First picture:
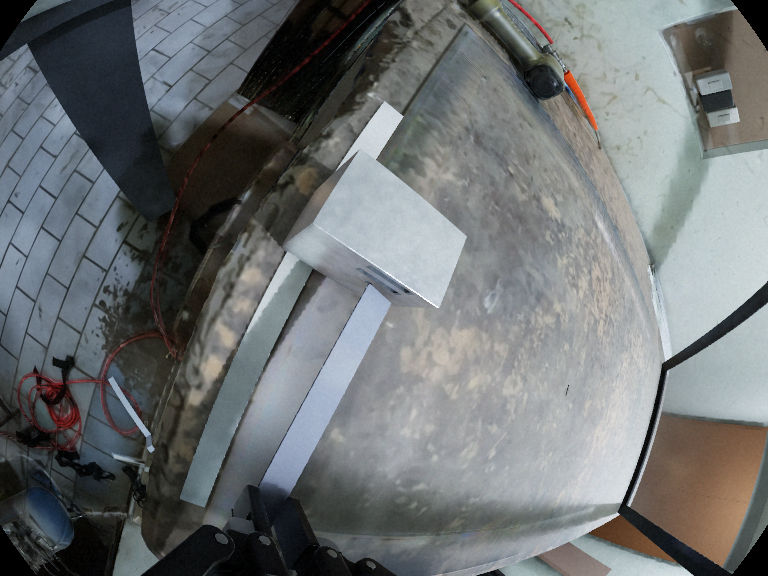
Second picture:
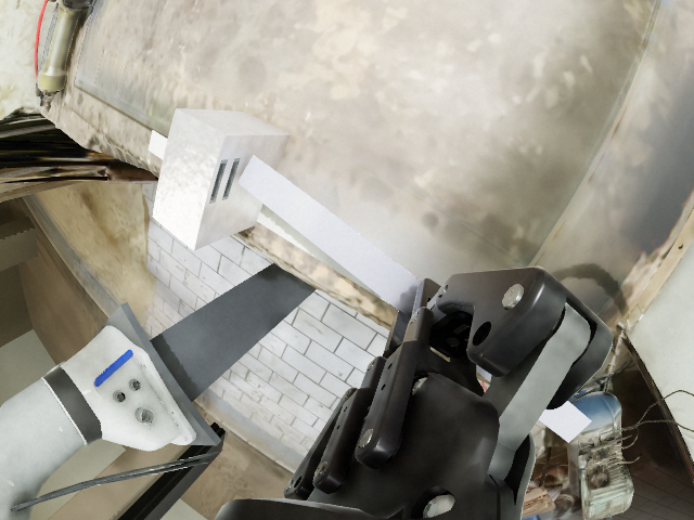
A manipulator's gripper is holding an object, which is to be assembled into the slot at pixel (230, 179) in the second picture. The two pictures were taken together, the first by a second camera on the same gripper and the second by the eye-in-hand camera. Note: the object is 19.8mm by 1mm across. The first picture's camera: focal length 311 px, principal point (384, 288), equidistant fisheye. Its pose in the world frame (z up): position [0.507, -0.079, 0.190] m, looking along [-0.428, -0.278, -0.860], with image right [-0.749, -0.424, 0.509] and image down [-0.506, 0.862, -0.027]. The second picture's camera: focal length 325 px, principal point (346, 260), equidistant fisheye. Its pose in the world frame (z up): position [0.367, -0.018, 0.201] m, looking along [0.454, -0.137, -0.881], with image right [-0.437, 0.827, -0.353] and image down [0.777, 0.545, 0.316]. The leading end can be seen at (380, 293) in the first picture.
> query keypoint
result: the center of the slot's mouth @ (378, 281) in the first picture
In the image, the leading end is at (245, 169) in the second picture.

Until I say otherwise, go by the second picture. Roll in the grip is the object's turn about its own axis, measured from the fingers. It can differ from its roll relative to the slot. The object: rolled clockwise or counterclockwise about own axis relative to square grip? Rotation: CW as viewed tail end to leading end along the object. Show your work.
Across its leading end, its midline runs from (237, 182) to (253, 155)
Square in the fingers, that would run from (239, 182) to (251, 155)
So it's rolled about 11° clockwise
So: clockwise

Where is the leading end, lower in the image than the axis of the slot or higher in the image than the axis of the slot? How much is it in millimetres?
9.9 mm higher

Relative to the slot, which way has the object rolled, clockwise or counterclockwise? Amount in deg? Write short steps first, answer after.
Across its leading end, its midline runs from (237, 182) to (253, 155)
Matched to the slot, that would run from (239, 182) to (251, 155)
So it's rolled about 12° clockwise
So: 12 degrees clockwise

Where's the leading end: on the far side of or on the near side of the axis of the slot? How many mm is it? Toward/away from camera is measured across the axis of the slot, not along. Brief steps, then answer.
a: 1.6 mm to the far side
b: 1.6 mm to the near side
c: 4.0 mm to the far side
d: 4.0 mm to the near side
The second picture: leading end at (245, 169), slot at (230, 179)
The first picture: leading end at (380, 293), slot at (378, 281)
Let g be the gap along the axis, d the offset away from the second picture's camera, and s the offset downward in the second picture
s ≈ -9.9 mm
In the second picture it looks 4.2 mm out along the axis: 0.84 g + 0.55 d + 0.02 s = 4.2
In the first picture it looks 3.4 mm across the axis (right is positive): -0.76 d - 0.65 s = 3.4
Solving: g = 2.6 mm, d = 4.0 mm
So: c

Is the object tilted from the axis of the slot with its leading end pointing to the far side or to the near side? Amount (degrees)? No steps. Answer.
1 degree to the far side

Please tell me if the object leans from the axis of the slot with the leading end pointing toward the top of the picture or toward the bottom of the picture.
up

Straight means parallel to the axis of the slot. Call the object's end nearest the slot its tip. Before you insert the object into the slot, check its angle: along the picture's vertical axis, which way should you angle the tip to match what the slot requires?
Down
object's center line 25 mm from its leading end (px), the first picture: (358, 333)
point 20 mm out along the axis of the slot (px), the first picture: (362, 316)
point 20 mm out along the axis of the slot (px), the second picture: (255, 194)
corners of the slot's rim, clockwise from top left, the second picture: (233, 161), (239, 161), (228, 196), (222, 197)
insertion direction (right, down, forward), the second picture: [-0.84, -0.53, 0.14]
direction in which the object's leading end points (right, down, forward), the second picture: [-0.78, -0.61, 0.15]
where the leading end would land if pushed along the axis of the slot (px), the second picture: (242, 167)
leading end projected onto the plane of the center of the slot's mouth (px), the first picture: (382, 289)

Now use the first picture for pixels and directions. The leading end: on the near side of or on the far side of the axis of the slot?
far side

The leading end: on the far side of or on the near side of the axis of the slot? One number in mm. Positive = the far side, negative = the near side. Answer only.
10.1
